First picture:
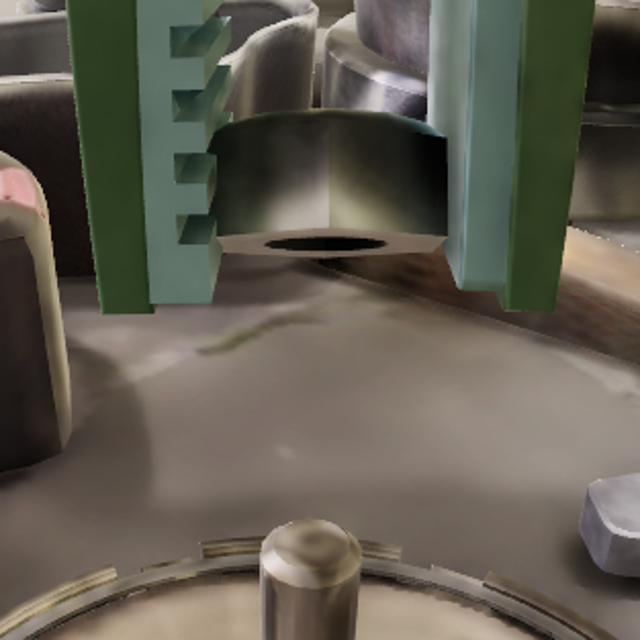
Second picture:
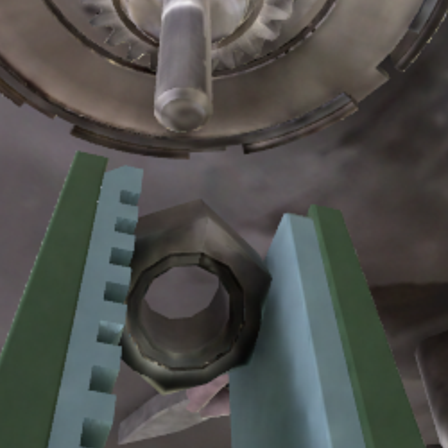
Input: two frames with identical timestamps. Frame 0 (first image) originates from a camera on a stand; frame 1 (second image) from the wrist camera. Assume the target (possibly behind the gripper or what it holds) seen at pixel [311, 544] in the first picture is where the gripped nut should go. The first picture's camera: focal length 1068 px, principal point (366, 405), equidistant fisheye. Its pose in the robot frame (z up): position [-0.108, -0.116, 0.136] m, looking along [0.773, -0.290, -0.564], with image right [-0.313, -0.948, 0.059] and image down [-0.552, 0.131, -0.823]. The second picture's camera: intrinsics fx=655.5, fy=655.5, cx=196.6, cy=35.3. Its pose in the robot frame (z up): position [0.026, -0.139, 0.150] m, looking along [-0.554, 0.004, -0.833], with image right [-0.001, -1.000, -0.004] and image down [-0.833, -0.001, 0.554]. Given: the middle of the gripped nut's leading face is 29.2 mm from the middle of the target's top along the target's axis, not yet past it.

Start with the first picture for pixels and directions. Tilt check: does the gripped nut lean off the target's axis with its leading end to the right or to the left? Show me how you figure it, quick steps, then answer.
Leading end at (326, 244)
10 mm back along its center line: (326, 112)
If it were straight, that would be at (332, 116)
The difference has a component of 6.8 px to the left
At about 13.9 px/mm, that's 6.8 / 13.9 = 0.5 mm
Its rear end leans asin(0.5 / 10) = 3° that way, so its leading end points to the right
Final answer: right

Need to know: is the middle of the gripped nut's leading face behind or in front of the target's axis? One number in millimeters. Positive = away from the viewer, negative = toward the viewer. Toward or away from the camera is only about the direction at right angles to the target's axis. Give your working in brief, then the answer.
The first picture: leading end at (326, 244), target at (311, 544)
The second picture: leading end at (179, 279), target at (183, 115)
Let g be the gap along the axis, d the offset away from the first picture's camera, and s the offset to the right in the first picture
s ≈ 0.2 mm
In the first picture it looks 21.9 mm out along the axis: 0.74 g + 0.67 d = 21.9
In the second picture it looks 18.9 mm out along the axis: 0.65 g - 0.73 d + 0.2 s = 18.9
Solving: g = 29.3 mm, d = 0.3 mm
Final answer: 0.3

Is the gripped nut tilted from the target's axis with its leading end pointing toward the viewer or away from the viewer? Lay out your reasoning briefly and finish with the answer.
If it were straight, the gripped nut would be seen about 64° from end-on
It's seen about 97° from end-on
Its rear end leans 97 - 64 = 33° away from the viewer, so its leading end points toward the viewer
Final answer: toward
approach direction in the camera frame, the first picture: [-0.06, 0.82, 0.56]
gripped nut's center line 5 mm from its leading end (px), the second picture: (183, 297)
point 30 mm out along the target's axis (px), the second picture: (177, 286)
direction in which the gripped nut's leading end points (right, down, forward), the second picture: [-0.11, -0.03, 0.99]
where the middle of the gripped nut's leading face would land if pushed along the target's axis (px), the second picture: (184, 114)
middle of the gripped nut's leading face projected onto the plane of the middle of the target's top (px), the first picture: (313, 542)

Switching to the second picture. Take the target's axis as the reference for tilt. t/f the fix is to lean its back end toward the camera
false

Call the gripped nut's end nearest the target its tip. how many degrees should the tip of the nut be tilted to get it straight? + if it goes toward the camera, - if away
+32°
